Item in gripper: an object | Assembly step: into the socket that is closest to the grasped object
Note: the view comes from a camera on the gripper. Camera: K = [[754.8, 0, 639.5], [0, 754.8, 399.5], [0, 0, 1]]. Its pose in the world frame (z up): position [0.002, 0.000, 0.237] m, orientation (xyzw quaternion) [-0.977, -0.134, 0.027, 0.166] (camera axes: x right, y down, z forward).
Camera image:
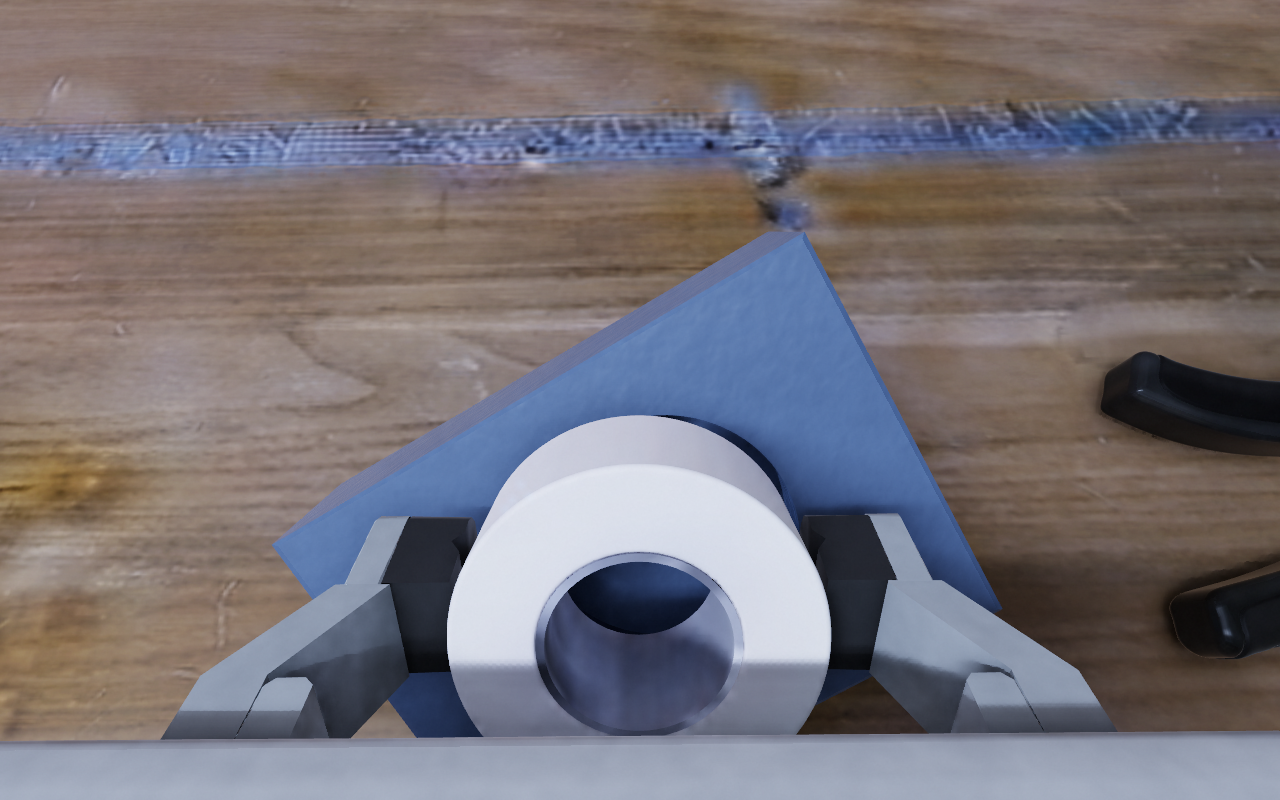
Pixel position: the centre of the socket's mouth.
[662, 548]
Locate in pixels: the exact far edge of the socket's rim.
[671, 671]
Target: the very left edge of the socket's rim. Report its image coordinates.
[525, 558]
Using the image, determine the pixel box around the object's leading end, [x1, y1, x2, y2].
[481, 414, 794, 701]
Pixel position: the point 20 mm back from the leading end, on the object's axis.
[639, 629]
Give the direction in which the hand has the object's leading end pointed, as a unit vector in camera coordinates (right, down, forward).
[0.00, -0.25, 0.97]
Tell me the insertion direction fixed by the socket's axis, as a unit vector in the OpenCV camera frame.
[-0.01, -0.22, 0.98]
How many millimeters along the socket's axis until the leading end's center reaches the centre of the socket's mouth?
19.5 mm
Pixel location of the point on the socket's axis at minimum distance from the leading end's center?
[667, 595]
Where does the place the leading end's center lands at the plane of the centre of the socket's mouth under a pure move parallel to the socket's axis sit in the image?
[637, 522]
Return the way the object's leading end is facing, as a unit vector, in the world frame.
[-0.16, 0.53, -0.83]
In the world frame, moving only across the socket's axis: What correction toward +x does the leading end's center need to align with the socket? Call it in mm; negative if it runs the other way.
6.0
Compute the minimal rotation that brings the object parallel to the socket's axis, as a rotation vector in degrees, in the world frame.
[-2, 0, 0]
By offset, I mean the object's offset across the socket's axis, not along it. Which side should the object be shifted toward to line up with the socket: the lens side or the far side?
the far side
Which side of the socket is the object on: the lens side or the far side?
the lens side
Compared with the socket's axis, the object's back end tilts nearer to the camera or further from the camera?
Further
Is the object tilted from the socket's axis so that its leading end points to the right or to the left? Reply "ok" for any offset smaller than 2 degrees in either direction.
ok
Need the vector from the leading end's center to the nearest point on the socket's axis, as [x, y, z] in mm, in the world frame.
[6.0, -3.2, -3.1]
